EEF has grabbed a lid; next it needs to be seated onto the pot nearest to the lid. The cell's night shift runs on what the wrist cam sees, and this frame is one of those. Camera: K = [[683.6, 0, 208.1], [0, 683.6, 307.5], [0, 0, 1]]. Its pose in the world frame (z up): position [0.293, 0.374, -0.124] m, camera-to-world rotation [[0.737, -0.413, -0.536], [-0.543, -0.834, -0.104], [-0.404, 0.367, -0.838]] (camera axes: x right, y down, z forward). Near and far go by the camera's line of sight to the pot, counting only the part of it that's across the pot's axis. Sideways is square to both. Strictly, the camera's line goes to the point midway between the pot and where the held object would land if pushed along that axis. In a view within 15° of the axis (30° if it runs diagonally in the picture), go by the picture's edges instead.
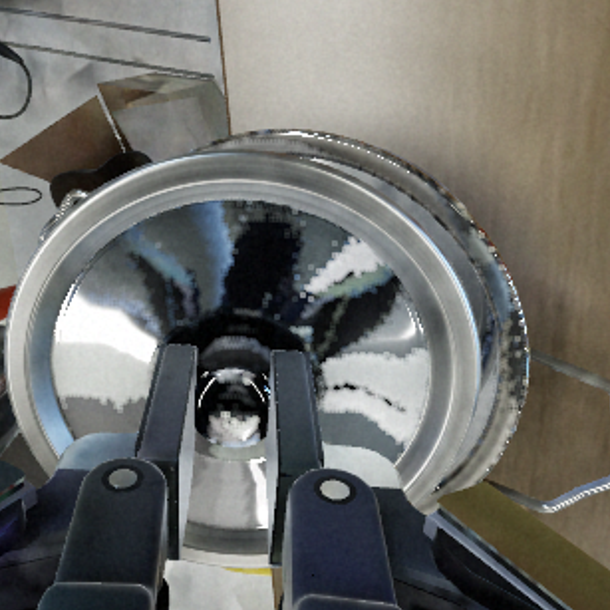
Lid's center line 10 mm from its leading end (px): (233, 406)
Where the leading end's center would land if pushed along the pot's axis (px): (260, 351)
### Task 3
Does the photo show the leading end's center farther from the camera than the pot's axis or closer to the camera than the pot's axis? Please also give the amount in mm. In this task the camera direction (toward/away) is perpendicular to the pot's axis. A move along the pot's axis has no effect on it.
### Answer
Farther, 3.8 mm
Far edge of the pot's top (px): (187, 480)
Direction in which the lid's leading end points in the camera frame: [0.09, -0.41, 0.91]
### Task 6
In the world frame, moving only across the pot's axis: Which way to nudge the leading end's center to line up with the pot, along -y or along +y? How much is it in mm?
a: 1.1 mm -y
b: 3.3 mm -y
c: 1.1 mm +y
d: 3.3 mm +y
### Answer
b
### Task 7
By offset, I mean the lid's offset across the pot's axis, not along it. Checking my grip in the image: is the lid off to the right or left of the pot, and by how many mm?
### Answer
Left, 5.2 mm
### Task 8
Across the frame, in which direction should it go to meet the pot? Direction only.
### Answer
right
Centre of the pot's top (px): (286, 354)
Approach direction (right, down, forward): [0.40, -0.37, 0.84]
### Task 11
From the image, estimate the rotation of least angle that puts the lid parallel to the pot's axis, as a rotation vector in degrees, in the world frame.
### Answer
[-12, -15, 0]
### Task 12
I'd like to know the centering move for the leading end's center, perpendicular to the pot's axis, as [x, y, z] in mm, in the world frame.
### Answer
[5.5, -3.3, 0.0]
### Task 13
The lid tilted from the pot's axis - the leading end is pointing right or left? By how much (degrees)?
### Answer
Left, 16 degrees
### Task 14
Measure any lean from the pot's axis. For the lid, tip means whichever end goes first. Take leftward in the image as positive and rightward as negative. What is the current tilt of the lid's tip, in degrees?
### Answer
16°
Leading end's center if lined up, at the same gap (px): (264, 385)
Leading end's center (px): (236, 381)
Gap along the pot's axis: 15.1 mm
